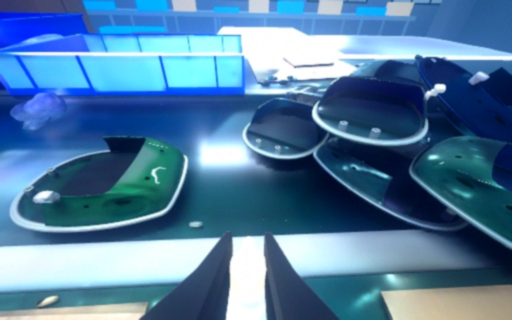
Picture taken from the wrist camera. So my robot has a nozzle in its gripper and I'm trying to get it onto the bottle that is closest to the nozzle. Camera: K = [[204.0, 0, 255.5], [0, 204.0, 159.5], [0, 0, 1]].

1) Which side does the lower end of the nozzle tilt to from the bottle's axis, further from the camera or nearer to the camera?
Nearer

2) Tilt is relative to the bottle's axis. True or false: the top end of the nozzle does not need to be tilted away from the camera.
True

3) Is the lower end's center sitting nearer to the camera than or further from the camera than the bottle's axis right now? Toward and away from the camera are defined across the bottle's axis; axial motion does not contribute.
Further

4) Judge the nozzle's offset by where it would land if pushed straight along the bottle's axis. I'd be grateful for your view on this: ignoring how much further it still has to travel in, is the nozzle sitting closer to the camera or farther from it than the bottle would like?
farther

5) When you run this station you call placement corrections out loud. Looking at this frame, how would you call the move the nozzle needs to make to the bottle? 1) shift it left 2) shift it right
2

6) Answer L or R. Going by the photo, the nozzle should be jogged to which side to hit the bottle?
R

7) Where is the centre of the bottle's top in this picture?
(251, 297)

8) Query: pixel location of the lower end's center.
(247, 283)

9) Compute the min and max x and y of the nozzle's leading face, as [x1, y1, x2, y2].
[230, 266, 265, 303]

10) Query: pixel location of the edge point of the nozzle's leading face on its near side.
(247, 303)

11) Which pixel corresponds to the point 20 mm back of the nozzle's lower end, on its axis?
(247, 261)

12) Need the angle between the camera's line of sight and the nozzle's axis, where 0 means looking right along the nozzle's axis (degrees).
24

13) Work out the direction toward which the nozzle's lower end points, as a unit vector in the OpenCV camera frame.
[-0.01, 0.83, 0.57]

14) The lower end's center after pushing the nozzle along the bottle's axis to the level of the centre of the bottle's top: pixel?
(248, 293)

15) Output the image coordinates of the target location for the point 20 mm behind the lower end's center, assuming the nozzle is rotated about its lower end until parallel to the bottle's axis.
(247, 264)

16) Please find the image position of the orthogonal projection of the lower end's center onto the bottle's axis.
(251, 288)
